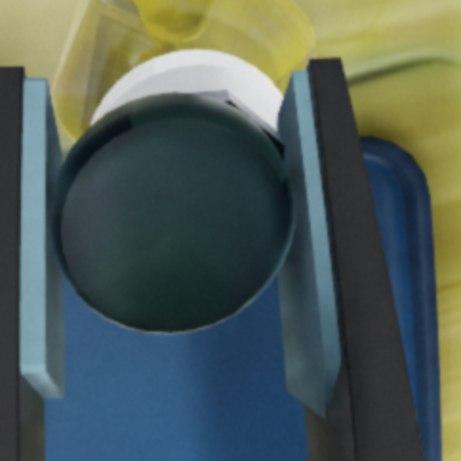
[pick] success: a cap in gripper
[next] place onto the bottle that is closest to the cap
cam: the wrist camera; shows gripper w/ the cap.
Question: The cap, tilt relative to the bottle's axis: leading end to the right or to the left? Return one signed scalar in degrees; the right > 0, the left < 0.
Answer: -1

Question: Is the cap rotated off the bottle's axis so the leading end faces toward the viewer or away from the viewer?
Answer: Away

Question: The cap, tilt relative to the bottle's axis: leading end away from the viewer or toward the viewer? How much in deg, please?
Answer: 5 degrees away
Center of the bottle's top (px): (198, 189)
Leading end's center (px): (170, 207)
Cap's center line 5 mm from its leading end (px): (172, 218)
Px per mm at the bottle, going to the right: 7.2
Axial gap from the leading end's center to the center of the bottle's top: 4.2 mm
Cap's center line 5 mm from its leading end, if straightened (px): (172, 222)
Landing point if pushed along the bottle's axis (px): (169, 195)
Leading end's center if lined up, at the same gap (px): (201, 201)
